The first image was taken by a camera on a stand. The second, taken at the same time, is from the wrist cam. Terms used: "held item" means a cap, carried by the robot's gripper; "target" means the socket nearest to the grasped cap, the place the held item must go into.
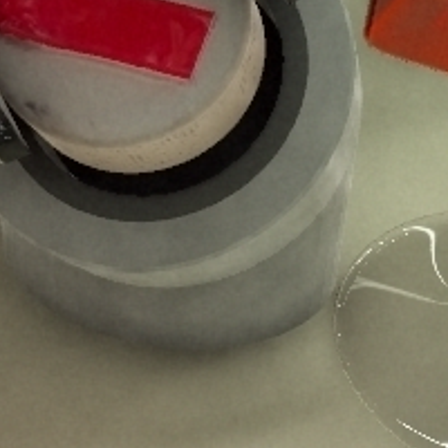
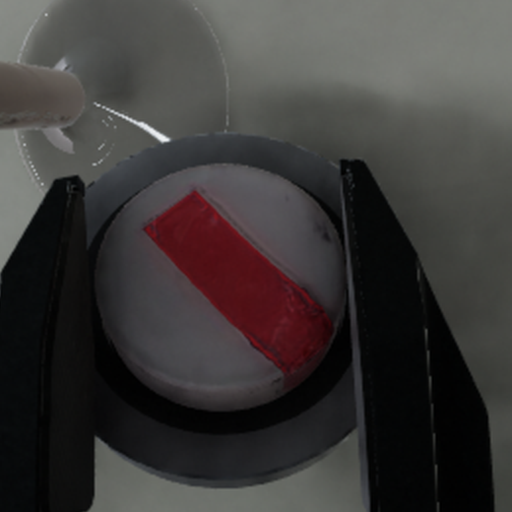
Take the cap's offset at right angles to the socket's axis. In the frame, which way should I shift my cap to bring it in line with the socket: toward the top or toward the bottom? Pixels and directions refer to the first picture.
bottom
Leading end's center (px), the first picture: (140, 52)
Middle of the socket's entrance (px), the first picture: (151, 66)
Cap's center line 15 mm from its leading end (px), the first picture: (116, 16)
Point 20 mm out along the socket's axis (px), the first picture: (116, 19)
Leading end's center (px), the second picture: (223, 299)
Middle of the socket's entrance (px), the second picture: (222, 294)
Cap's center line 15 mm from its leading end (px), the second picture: (219, 269)
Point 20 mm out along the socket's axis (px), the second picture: (220, 254)
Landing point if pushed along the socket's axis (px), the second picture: (223, 304)
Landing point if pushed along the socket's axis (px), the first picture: (145, 57)
